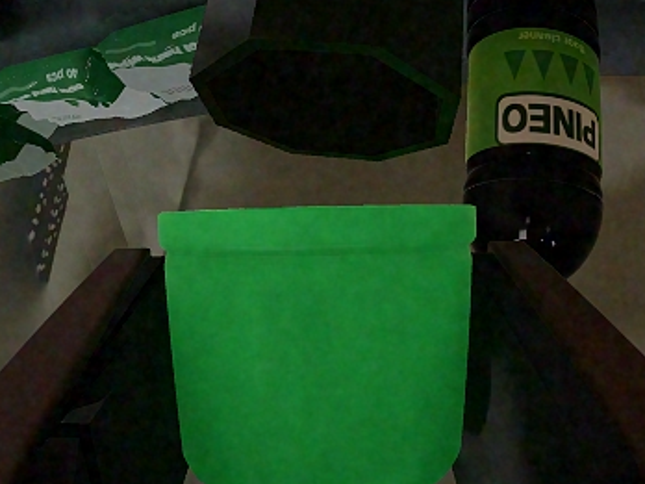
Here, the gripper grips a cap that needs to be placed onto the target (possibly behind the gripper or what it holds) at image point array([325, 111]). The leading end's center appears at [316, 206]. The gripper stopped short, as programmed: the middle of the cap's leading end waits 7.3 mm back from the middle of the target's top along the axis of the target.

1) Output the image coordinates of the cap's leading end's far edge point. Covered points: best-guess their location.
[310, 206]
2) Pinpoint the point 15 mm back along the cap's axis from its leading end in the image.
[320, 358]
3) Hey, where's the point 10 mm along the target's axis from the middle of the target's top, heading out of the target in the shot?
[311, 216]
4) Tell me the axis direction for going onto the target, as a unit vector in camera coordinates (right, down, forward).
[0.13, -0.98, 0.12]
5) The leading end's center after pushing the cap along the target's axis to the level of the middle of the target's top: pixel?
[325, 136]
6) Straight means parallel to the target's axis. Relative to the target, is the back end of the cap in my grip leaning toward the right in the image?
Yes
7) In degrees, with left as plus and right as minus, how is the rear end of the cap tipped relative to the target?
-9°
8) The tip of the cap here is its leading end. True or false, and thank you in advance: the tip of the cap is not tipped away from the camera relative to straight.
True
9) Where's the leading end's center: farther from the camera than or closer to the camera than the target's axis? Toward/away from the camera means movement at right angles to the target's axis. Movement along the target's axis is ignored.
Farther
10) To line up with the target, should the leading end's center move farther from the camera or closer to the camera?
Closer
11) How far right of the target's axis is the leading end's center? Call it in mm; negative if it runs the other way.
0.4
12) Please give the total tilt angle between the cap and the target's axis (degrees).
18
